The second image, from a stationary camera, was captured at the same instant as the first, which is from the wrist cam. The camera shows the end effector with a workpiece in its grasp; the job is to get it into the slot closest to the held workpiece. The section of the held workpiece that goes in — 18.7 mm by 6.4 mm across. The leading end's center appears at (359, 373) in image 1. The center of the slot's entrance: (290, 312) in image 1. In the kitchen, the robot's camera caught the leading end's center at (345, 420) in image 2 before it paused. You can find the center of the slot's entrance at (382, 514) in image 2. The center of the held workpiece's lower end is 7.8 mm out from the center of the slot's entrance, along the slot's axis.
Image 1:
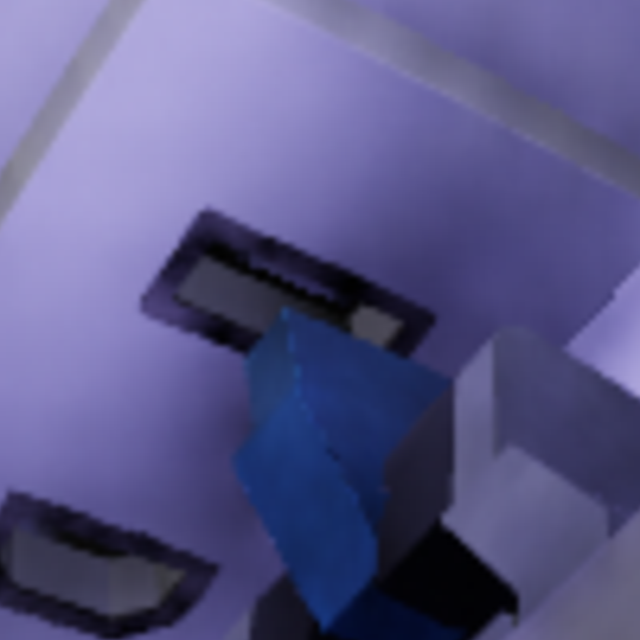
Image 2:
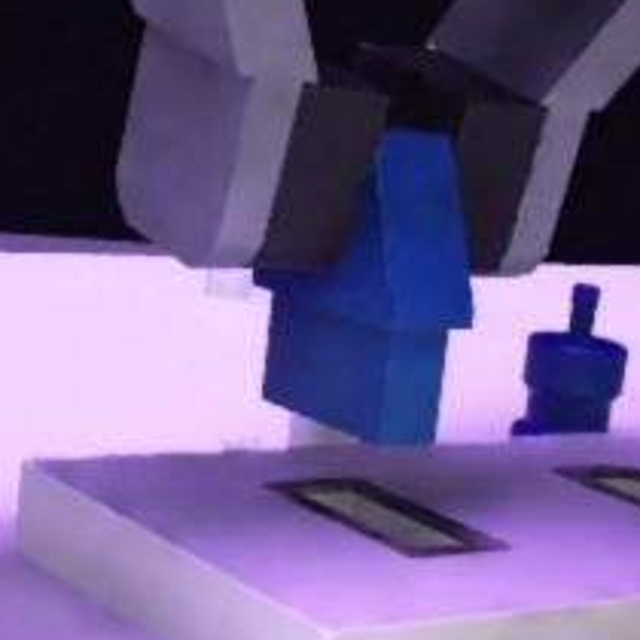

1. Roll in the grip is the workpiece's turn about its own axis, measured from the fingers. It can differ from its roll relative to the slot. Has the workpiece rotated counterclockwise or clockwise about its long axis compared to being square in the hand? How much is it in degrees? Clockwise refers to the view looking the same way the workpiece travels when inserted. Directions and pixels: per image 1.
1° counterclockwise
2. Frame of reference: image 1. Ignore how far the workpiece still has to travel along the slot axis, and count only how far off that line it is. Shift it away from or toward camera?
Toward
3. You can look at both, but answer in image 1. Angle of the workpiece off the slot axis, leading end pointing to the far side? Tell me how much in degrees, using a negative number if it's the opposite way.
-1
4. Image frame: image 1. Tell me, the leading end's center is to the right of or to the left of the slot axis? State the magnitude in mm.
4.8 mm right
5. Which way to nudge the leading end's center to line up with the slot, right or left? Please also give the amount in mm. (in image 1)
4.8 mm left
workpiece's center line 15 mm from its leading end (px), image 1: (385, 500)
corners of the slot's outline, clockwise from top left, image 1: (215, 237), (407, 324), (359, 381), (170, 300)
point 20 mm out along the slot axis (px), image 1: (315, 472)
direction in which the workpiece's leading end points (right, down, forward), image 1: [-0.12, -0.73, 0.67]
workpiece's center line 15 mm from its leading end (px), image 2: (364, 258)
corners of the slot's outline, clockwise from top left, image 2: (289, 488), (352, 484), (481, 543), (415, 548)
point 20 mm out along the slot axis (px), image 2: (410, 299)
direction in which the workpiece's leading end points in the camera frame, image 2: [-0.11, 0.97, 0.22]
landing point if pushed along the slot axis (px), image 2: (335, 502)
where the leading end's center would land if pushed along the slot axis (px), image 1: (347, 315)
